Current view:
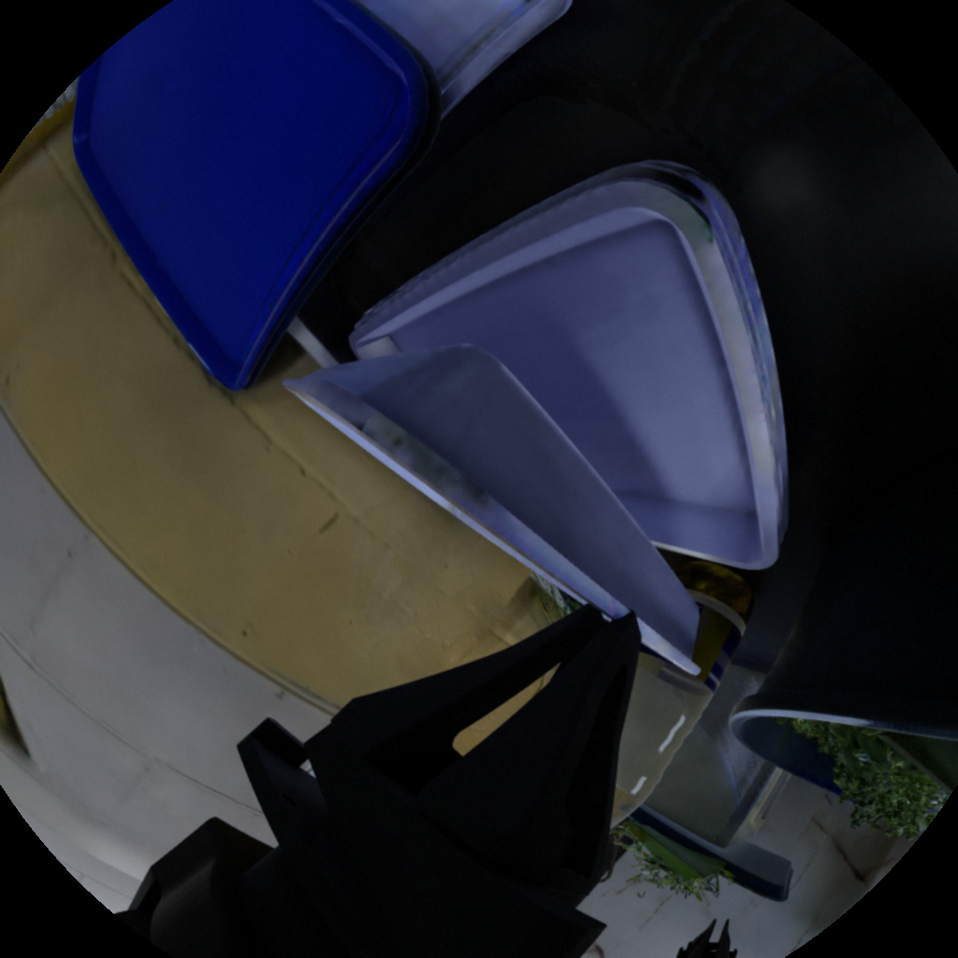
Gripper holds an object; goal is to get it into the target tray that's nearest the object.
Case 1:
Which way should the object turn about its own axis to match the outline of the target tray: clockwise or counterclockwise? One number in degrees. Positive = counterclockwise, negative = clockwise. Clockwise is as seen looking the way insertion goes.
+1

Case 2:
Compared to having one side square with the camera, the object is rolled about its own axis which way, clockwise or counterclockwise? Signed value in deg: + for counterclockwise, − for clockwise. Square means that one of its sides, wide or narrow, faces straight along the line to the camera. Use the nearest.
-30

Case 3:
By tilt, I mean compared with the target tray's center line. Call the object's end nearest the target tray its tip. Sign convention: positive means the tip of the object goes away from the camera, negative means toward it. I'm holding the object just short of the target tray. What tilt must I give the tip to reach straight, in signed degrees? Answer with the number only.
12

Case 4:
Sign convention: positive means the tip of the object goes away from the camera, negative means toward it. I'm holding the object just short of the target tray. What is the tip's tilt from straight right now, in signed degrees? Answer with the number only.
-12
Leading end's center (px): (469,460)
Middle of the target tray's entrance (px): (526,429)
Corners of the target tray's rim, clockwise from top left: (355,344), (669,195), (764,568), (483,497)
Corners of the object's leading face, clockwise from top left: (320,367), (482,336), (703,611), (466,486)
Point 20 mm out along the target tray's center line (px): (508,450)
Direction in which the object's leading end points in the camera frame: [0.58, -0.81, 0.12]
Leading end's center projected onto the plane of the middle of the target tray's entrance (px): (507,416)
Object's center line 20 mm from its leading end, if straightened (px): (448,484)
